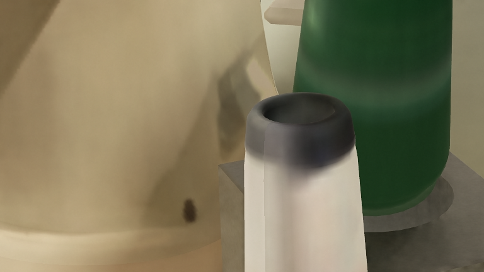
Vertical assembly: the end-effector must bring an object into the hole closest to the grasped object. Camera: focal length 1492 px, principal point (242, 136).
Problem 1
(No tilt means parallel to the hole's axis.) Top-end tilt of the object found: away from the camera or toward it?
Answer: The top end is tilted 14° toward the camera.
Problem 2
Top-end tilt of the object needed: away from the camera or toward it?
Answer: The top end needs tilting 14° away from the camera.
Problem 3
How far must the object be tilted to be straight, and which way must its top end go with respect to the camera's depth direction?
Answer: 14 degrees, top end away from the camera
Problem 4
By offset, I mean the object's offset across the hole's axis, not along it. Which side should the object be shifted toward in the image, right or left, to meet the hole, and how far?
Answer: Right, 1.5 mm
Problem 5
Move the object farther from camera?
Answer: No
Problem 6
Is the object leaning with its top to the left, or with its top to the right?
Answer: Top to the right
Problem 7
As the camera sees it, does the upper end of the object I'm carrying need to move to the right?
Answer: No
